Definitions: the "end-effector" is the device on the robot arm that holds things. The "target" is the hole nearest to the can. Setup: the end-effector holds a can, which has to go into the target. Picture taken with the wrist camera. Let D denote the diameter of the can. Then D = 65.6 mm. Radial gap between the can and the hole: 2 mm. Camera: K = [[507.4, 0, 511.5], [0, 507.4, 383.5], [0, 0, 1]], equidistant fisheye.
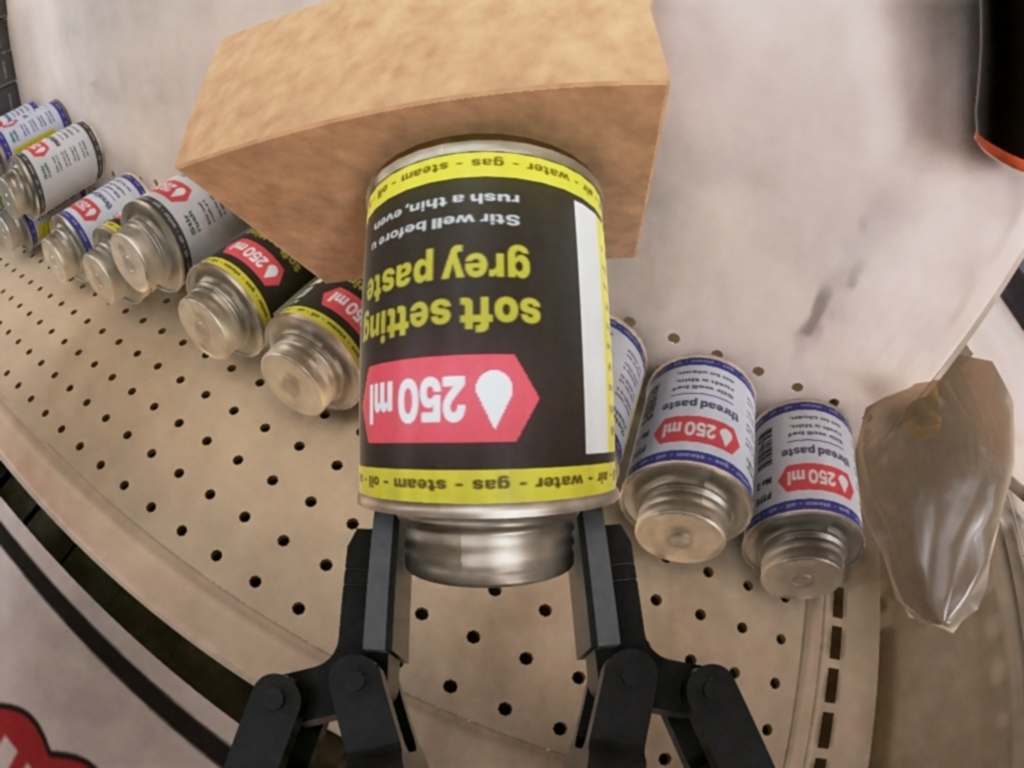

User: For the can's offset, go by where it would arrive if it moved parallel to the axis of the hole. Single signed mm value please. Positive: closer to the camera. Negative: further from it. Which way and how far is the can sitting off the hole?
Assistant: 9.0

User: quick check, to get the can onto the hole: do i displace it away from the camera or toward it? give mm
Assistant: away from the camera, 9.0 mm

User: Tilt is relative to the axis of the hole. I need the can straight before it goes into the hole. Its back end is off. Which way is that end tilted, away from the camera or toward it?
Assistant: Away from the camera.

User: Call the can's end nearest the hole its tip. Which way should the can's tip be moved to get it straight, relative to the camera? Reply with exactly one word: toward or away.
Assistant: away

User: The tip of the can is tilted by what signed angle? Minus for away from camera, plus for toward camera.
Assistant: +3°
